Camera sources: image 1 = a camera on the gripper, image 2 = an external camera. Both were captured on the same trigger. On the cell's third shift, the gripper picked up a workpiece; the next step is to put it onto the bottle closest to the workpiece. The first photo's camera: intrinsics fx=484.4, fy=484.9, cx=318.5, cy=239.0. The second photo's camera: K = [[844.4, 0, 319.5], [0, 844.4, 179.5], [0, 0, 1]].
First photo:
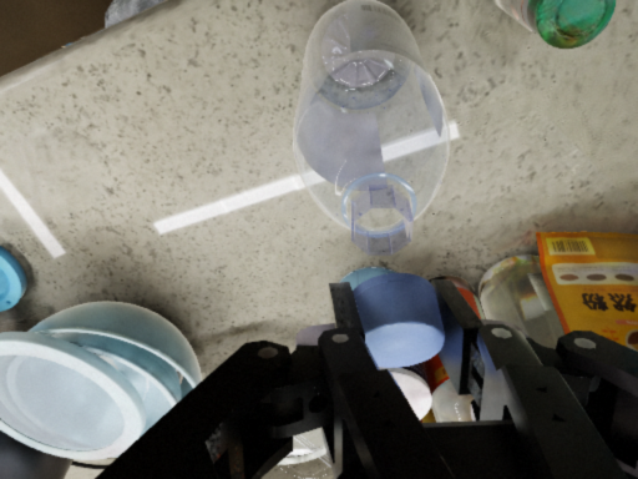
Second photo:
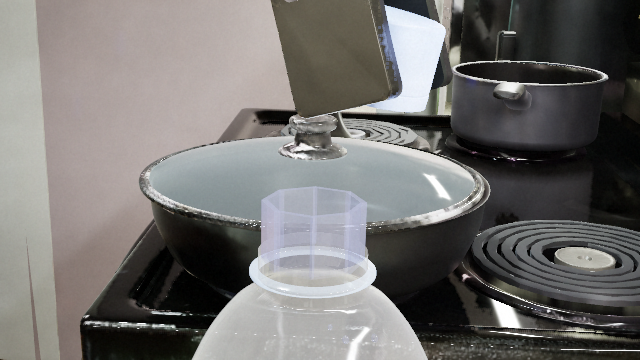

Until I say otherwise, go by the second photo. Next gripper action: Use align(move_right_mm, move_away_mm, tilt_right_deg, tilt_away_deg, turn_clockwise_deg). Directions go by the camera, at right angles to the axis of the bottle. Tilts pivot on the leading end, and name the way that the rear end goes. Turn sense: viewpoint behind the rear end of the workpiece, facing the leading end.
align(-10.0, 1.9, -13, 1, 0)
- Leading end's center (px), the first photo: (391, 299)
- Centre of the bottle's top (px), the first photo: (381, 231)
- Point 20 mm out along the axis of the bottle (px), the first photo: (386, 264)
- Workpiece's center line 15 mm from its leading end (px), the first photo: (397, 337)
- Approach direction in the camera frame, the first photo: [0.03, -0.59, 0.81]
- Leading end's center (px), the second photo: (360, 91)
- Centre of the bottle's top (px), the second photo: (314, 201)
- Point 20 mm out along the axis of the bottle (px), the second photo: (315, 118)
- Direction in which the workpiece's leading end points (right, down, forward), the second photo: [-0.24, 0.93, 0.30]
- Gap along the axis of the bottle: 27 mm
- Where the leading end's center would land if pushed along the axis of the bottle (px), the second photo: (356, 204)
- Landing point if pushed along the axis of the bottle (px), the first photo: (385, 252)
